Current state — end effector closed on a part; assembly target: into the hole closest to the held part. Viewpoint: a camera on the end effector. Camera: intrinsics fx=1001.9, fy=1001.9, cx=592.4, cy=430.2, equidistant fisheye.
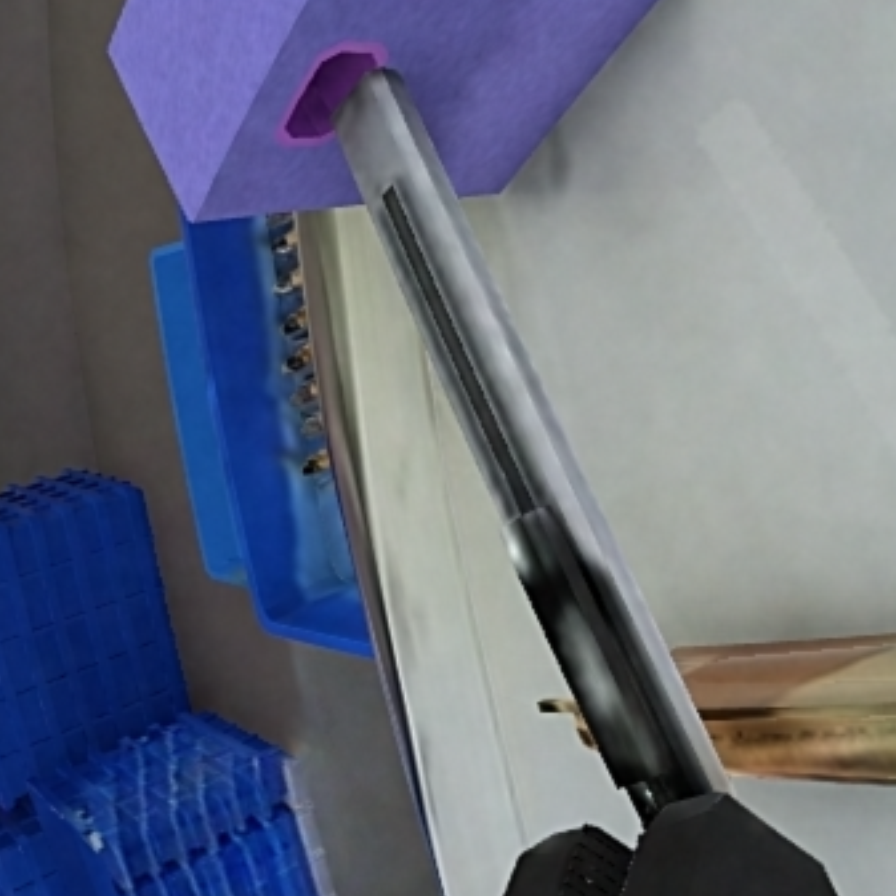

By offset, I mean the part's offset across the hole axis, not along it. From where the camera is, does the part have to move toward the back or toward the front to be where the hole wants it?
front
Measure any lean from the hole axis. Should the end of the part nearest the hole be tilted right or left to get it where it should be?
left
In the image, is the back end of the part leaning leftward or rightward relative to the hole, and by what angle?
Leftward, 8°
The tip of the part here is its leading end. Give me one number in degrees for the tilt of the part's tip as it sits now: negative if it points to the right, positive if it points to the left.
-8°
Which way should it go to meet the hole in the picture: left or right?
Left
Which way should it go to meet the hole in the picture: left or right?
Left
